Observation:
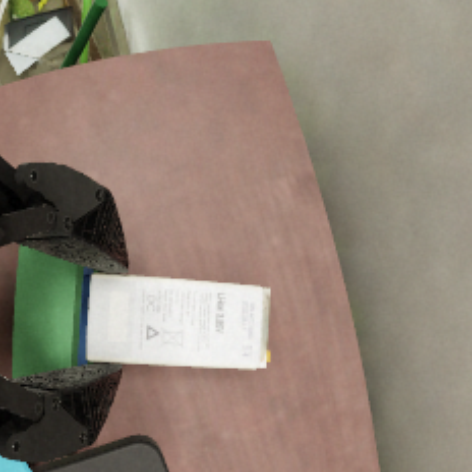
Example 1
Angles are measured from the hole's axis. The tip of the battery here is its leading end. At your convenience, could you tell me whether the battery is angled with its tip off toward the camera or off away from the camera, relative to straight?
Toward
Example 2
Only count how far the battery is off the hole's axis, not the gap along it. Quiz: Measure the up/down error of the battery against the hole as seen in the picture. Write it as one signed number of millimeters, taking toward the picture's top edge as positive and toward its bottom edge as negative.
+2.9 mm
